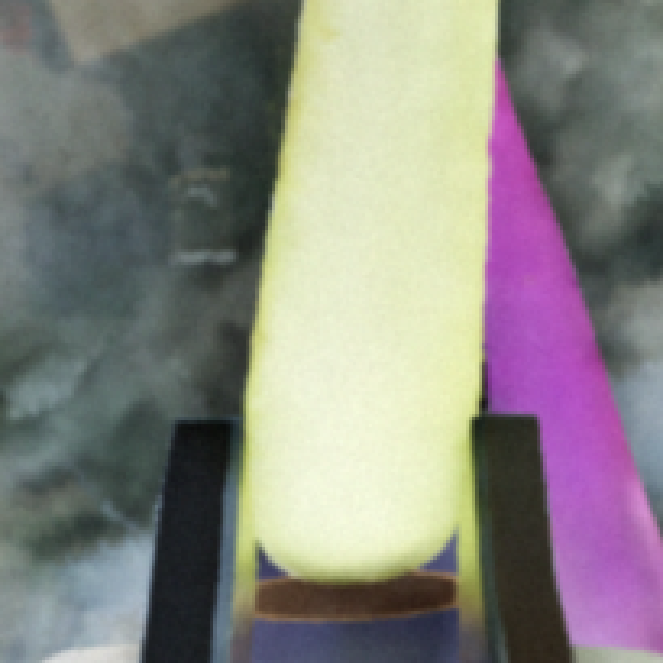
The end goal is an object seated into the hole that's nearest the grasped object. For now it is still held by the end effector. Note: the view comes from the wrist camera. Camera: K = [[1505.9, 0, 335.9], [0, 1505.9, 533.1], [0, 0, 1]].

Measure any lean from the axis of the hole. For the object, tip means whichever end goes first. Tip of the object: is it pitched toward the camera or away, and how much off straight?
Toward, 4°

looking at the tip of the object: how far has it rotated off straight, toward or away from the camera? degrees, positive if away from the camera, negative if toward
-4°

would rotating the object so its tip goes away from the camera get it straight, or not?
yes
